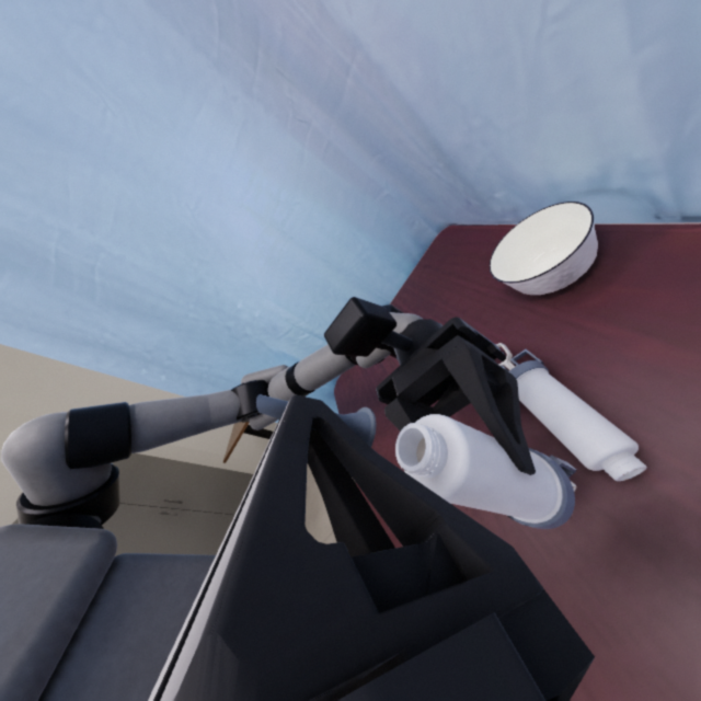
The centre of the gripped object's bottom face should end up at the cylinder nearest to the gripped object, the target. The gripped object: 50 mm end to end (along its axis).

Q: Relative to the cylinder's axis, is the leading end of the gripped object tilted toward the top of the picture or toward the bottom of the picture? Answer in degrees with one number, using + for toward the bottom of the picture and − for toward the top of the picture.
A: -2
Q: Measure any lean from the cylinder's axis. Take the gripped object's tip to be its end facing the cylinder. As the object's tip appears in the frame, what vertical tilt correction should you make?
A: Tip tilted down
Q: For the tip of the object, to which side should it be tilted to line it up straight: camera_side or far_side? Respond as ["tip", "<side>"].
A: ["tip", "far_side"]
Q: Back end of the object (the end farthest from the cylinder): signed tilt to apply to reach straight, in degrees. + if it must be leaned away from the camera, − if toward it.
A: -4°
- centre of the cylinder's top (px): (411, 446)
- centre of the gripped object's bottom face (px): (361, 431)
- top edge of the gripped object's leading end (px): (367, 407)
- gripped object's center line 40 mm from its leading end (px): (278, 408)
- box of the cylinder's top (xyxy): [394, 422, 430, 472]
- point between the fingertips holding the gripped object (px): (301, 408)
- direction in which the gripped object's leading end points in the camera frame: [0.86, 0.36, 0.37]
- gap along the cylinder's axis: 32.1 mm
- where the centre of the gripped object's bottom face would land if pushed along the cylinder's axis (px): (410, 447)
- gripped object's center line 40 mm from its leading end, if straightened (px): (281, 406)
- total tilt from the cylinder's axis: 4°
